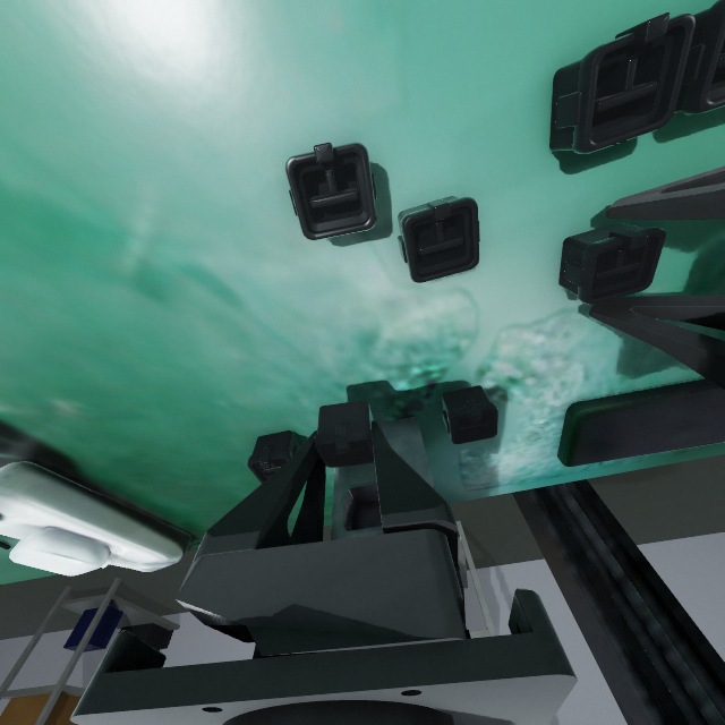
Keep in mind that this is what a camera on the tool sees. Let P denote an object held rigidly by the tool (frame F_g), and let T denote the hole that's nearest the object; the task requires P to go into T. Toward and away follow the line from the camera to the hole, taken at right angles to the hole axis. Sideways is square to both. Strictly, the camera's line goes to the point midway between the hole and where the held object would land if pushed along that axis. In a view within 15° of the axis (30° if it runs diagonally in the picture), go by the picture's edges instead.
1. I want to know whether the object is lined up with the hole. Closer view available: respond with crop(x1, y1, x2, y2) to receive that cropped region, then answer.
crop(300, 400, 480, 580)
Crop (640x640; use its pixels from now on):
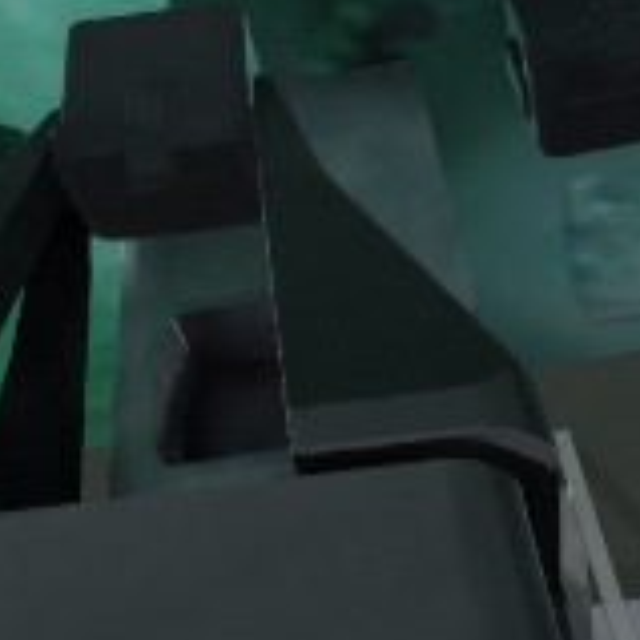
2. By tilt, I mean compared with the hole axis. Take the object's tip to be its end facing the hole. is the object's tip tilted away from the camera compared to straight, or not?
yes
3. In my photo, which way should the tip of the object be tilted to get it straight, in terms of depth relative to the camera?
Toward the camera
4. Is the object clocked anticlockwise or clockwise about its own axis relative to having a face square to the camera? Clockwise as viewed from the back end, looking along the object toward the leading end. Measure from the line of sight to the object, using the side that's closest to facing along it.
Clockwise
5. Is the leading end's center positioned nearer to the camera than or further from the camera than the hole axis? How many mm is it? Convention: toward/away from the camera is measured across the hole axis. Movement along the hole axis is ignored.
Further, 21.1 mm
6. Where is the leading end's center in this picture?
(187, 166)
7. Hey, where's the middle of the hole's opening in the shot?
(254, 372)
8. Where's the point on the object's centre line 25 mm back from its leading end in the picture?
(154, 89)
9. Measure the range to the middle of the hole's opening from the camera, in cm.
18.3 cm
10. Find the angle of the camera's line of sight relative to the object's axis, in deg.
28 deg
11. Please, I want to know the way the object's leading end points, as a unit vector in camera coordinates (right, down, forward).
[0.17, 0.66, 0.73]
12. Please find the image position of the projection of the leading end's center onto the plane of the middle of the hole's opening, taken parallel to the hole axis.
(226, 260)
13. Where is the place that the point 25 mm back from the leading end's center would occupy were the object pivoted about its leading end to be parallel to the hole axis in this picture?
(144, 61)
